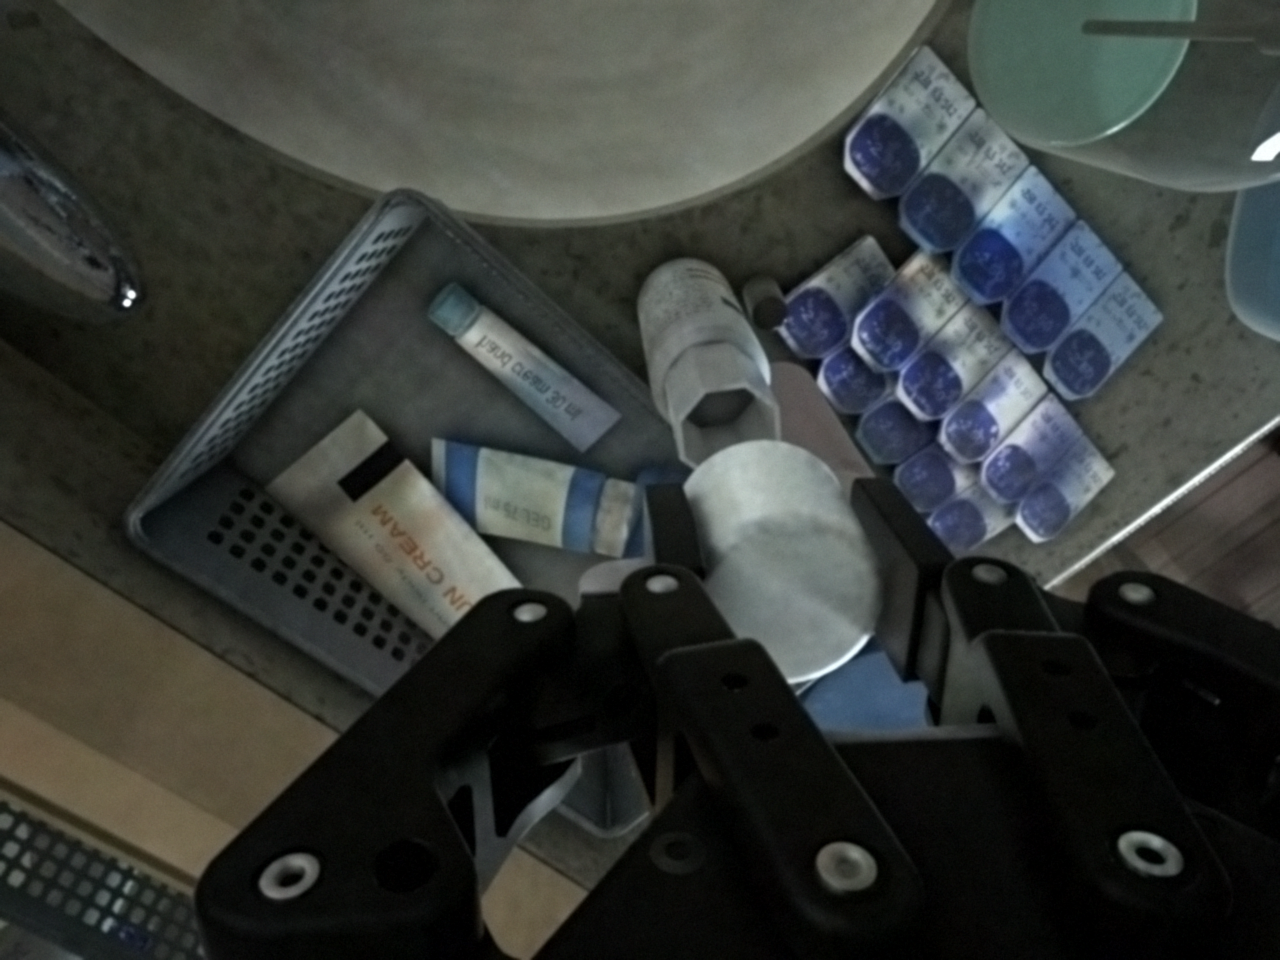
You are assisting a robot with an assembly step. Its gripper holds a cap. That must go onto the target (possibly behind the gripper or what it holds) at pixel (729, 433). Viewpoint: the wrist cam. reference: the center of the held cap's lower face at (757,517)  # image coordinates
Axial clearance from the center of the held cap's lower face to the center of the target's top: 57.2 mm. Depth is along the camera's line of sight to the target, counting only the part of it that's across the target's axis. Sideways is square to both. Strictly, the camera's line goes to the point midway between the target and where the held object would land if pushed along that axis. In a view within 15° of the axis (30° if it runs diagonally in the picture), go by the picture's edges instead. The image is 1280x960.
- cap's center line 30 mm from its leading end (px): (785,592)
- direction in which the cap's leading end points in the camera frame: [-0.04, -0.39, 0.92]
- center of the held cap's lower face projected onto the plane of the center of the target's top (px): (718,407)
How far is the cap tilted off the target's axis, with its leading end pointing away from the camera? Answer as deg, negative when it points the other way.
4.3
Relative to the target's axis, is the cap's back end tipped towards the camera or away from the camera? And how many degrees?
towards, 4.3°
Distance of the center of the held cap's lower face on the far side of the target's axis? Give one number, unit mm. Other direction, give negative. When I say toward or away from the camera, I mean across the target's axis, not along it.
-7.8
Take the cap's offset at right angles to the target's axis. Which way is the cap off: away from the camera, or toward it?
toward
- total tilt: 4.3°
